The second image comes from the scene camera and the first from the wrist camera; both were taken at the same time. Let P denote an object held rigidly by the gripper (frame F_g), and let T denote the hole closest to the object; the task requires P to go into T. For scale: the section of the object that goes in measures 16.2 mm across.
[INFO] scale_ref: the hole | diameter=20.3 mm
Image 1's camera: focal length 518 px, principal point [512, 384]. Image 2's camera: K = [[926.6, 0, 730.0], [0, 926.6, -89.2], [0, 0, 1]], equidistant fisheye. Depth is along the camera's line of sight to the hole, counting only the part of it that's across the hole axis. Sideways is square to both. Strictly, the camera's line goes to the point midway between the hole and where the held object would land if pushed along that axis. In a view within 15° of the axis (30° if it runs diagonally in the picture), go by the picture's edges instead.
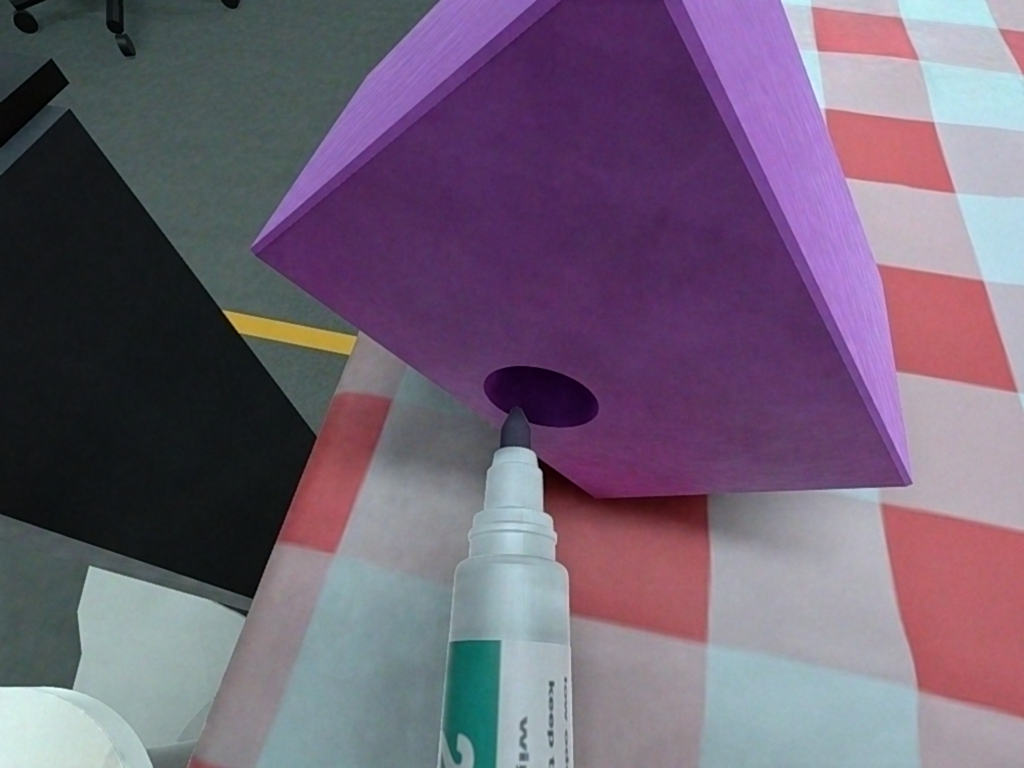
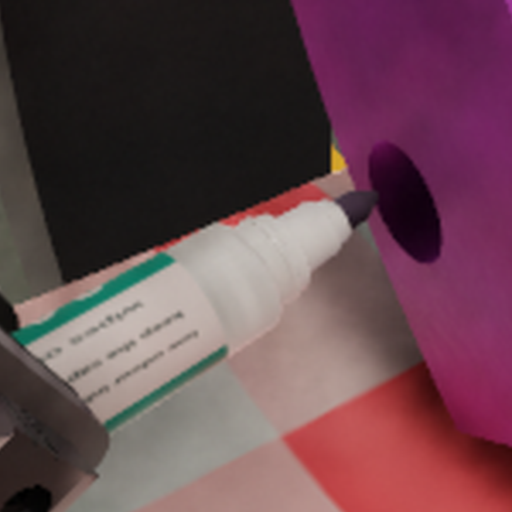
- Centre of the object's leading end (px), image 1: [516, 407]
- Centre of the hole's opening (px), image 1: [540, 399]
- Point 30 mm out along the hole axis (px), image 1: [496, 577]
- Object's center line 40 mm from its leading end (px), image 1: [508, 678]
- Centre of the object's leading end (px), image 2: [376, 194]
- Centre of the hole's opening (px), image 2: [403, 203]
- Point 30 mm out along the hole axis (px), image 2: [229, 273]
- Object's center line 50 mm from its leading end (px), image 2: [107, 357]
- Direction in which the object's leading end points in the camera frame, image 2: [0.45, -0.23, 0.86]
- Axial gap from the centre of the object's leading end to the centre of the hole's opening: 2.8 mm
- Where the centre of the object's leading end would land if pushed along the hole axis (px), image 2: [390, 188]
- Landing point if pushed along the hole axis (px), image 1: [520, 393]
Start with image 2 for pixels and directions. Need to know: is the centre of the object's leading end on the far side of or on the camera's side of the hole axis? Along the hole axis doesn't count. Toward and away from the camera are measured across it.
Far side
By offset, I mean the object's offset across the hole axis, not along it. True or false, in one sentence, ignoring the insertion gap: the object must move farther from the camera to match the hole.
False, it must not move farther from the camera.
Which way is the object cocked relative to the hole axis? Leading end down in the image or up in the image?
Up
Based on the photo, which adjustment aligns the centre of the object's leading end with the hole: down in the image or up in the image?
Down
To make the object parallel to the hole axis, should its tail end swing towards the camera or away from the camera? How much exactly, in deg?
Away, 9°
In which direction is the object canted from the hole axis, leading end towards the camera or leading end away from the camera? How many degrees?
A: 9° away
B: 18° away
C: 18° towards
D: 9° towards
A
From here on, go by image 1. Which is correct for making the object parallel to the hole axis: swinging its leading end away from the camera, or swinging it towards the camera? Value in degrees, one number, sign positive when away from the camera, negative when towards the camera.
-2
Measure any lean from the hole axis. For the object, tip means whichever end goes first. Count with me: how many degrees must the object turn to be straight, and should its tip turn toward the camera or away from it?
2 degrees, toward the camera.
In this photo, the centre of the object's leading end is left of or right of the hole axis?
Left
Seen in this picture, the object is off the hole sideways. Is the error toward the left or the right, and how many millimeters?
Toward the left, 3.5 mm
